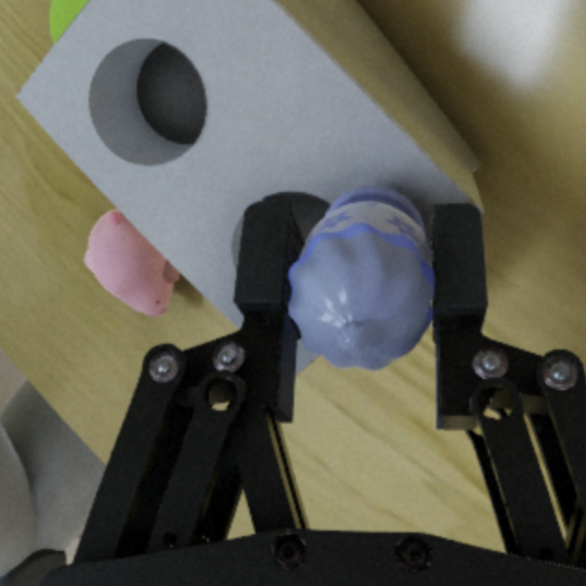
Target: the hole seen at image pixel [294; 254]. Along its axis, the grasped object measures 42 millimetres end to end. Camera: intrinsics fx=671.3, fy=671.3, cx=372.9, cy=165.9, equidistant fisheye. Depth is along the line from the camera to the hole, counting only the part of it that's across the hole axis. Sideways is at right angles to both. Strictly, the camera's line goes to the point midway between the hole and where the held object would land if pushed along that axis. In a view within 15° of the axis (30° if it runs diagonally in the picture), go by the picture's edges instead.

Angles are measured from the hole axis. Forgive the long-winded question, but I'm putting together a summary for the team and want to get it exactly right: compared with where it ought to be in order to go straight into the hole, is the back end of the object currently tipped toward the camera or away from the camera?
Away
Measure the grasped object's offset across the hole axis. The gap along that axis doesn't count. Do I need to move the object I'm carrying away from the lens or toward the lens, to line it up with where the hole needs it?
I need to move it away from the lens.
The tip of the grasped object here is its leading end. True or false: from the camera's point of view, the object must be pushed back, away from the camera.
True
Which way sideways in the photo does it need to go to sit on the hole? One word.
left
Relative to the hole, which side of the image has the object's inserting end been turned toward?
Left
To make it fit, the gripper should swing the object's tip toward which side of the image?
Right
